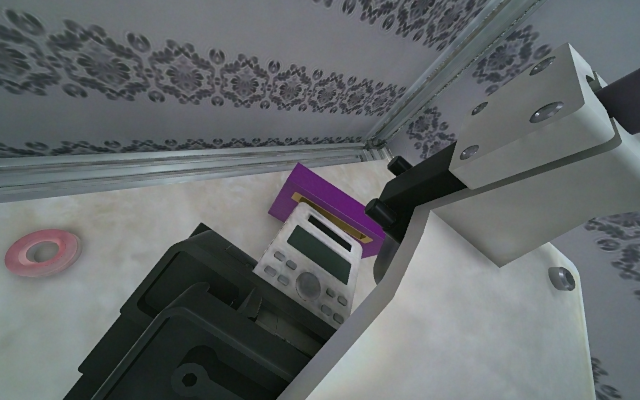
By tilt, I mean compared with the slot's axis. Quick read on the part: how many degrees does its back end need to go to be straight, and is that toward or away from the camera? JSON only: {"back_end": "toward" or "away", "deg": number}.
{"back_end": "away", "deg": 20}

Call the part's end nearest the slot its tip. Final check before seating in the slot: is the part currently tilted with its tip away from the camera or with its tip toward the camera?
It is tilted with its tip 20° away from the camera.
